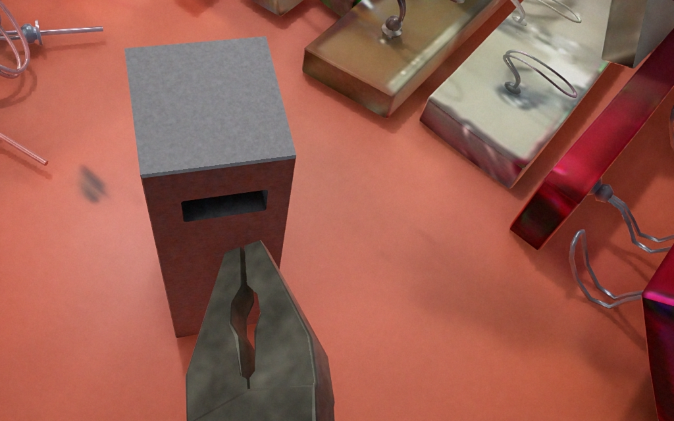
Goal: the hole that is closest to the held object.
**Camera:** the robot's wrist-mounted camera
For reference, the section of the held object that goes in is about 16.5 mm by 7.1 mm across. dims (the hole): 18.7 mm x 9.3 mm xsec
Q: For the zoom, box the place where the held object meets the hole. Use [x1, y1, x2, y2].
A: [10, 51, 380, 421]
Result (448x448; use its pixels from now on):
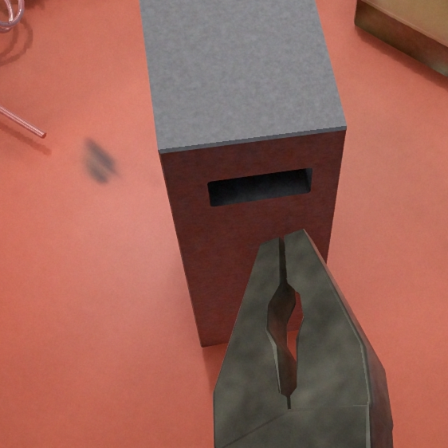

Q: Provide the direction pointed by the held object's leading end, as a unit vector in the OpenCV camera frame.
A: [-0.16, -0.76, 0.63]

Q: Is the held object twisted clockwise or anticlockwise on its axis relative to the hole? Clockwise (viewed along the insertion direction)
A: Anticlockwise

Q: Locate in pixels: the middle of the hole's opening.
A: (260, 187)

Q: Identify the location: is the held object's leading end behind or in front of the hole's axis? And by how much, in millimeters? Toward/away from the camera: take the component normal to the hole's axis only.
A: In front, 2 mm

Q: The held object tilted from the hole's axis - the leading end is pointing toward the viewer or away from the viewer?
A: Away

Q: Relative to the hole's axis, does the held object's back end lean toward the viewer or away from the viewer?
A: Toward

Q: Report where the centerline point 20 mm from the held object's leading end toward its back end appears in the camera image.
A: (296, 342)

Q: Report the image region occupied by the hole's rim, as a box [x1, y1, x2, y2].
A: [207, 167, 312, 207]

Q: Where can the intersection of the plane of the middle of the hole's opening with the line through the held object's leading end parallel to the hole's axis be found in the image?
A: (274, 180)

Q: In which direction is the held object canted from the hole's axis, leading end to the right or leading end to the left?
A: Right

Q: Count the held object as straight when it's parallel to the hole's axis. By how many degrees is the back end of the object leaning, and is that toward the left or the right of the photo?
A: 5°, toward the left.

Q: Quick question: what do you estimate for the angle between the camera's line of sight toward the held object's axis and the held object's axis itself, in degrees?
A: 53°
